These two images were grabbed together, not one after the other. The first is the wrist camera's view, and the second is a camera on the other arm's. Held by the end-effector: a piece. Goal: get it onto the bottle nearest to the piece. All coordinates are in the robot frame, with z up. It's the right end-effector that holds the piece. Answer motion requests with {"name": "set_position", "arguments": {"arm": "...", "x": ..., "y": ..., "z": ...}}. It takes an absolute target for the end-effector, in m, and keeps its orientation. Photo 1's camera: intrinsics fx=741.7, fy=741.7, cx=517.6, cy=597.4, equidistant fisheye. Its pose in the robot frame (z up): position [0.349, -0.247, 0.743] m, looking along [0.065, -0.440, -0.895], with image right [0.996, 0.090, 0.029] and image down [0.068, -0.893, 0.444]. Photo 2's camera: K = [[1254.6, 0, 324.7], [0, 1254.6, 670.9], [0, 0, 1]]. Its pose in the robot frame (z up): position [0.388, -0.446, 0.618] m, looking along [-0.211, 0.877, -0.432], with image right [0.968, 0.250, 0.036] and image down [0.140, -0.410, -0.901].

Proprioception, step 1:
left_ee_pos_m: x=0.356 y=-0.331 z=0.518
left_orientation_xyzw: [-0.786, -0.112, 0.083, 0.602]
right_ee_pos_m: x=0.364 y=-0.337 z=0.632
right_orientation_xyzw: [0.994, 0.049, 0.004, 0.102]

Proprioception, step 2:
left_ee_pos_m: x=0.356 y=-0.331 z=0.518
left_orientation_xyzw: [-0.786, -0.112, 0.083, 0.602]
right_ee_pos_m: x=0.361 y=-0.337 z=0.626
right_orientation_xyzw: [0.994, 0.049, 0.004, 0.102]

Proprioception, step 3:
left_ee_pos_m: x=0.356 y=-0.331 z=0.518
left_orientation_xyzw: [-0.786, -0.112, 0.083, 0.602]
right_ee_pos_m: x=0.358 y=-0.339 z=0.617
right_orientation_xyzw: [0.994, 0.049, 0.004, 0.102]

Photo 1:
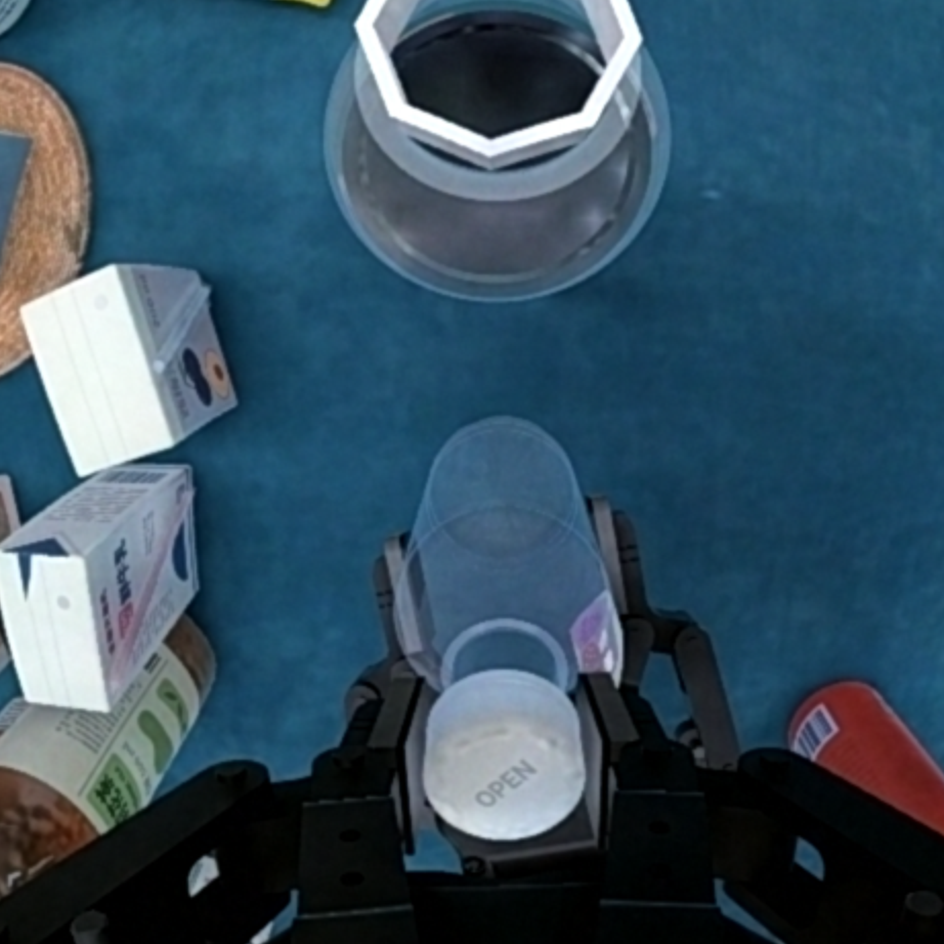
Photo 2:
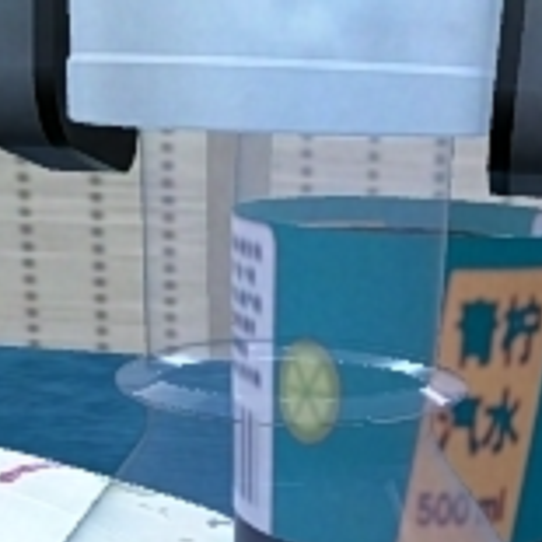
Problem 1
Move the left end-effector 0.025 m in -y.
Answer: {"name": "set_position", "arguments": {"arm": "left", "x": 0.356, "y": -0.356, "z": 0.518}}
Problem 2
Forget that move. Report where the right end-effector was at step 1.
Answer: x=0.364 y=-0.337 z=0.632
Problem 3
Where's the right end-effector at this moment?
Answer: x=0.358 y=-0.339 z=0.617
